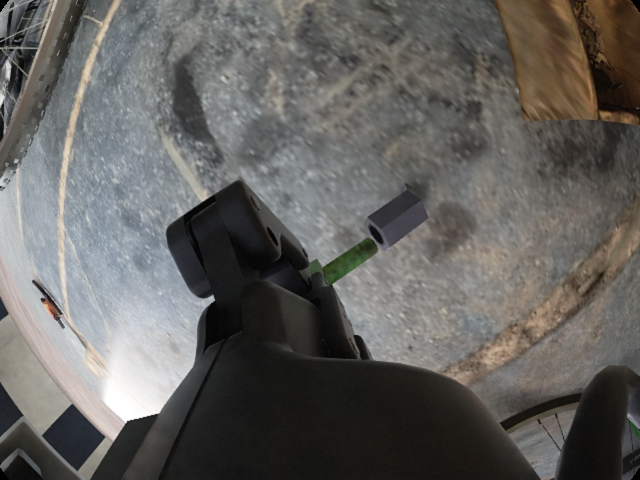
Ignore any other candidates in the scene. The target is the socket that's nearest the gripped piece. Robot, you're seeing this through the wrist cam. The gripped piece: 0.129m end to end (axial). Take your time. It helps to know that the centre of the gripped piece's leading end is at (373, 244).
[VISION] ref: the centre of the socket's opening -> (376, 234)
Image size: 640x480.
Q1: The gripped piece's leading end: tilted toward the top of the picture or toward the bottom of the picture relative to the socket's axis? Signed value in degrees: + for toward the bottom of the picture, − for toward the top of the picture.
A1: 1
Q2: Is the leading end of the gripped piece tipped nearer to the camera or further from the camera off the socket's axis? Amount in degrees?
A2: 6 degrees further
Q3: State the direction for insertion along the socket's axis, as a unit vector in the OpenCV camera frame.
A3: [0.82, -0.55, 0.15]
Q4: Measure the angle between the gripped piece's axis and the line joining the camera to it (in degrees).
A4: 67
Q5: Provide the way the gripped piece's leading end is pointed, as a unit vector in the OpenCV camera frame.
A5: [0.82, -0.52, 0.24]
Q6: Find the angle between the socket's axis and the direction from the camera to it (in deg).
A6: 71
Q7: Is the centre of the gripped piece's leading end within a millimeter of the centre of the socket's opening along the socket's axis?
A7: No
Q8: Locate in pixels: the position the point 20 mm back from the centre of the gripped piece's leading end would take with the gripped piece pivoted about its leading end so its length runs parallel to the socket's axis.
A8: (349, 261)
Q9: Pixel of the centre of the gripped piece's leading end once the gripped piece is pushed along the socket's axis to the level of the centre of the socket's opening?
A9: (379, 239)
